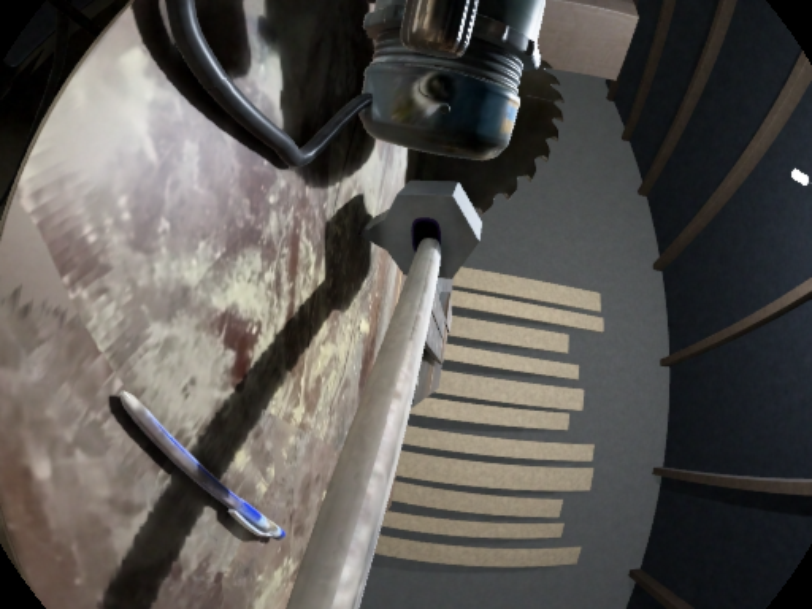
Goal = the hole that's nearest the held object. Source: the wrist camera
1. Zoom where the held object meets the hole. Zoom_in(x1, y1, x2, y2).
zoom_in(330, 180, 490, 340)
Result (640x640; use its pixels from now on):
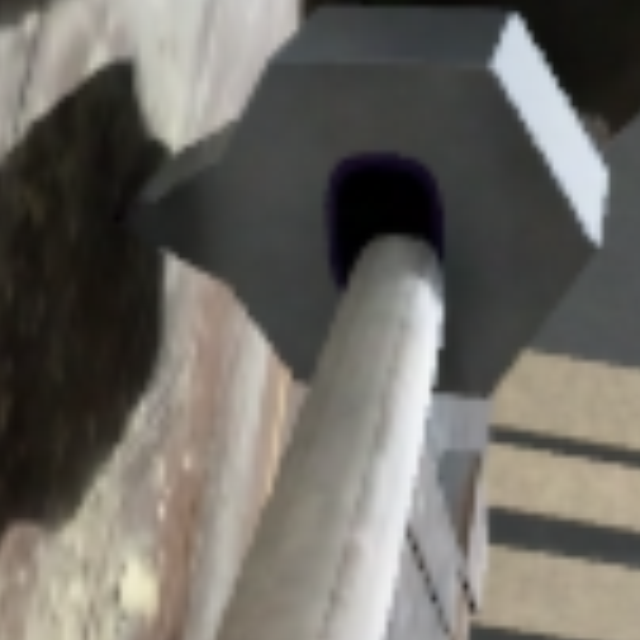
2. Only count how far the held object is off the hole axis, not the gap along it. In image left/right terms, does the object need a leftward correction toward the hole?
Yes
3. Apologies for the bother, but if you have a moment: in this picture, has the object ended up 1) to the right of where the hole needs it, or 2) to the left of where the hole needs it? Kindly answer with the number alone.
1
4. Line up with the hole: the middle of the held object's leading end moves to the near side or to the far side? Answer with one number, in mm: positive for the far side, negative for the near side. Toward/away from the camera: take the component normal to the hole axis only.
-9.1
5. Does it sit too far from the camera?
Yes.
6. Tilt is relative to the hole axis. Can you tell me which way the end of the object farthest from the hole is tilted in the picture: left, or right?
Right
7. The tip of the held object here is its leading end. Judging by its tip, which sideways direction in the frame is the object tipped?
Left
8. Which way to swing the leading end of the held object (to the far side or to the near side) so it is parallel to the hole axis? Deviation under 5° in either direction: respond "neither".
neither
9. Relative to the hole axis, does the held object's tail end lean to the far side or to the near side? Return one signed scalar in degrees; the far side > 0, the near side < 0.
-2.6
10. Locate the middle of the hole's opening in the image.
(384, 235)
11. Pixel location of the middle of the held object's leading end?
(400, 294)
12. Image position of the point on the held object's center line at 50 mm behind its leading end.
(361, 429)
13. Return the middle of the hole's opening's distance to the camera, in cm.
25.1 cm
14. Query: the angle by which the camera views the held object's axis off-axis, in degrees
27.0°
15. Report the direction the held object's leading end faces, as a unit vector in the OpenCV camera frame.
[0.19, -0.57, 0.80]
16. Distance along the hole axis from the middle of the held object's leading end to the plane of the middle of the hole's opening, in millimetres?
Unclear at this size: probably 0 to 16 mm. A closer look would help.
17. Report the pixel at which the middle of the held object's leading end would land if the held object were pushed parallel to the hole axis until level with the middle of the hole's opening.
(402, 289)
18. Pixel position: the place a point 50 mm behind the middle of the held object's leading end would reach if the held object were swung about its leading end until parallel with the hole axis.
(341, 433)
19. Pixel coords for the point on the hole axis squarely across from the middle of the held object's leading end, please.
(382, 240)
